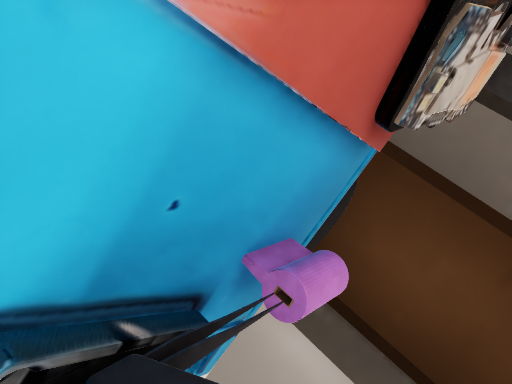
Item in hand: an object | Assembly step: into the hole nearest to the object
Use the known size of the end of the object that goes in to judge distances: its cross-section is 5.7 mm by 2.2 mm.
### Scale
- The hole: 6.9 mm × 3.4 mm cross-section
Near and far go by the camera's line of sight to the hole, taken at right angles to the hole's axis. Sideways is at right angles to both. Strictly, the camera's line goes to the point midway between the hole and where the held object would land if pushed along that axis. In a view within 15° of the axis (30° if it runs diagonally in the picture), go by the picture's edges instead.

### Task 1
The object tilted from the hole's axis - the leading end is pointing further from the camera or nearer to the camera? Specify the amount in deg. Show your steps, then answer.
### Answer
Leading end at [279, 297]
50 mm back along its center line: [172, 359]
If it were straight, that would be at [177, 351]
The difference has a component of 8.3 px further from the camera
At about 2.36 px/mm, that's 8.3 / 2.36 = 3.5 mm
Its back end leans asin(3.5 / 50) = 4° that way, so its leading end points nearer to the camera
Answer: 4° nearer

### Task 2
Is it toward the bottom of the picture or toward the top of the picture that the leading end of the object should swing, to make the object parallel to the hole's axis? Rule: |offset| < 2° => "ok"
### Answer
ok

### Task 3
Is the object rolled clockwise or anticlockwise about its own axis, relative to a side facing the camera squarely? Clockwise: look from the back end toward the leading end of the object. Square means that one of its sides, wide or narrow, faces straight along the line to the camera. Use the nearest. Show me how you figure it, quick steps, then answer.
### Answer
Across its leading end, its midline runs from [273, 292] to [284, 301]
Square to the camera, that would run from [275, 290] to [282, 303]
So it's rolled about 30° anticlockwise
Answer: Anticlockwise
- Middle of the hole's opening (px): [283, 296]
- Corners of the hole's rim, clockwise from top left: [278, 286], [292, 299], [288, 306], [274, 293]
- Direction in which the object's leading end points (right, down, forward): [0.62, -0.17, 0.76]
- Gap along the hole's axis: 3.1 mm
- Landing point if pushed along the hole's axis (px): [283, 294]
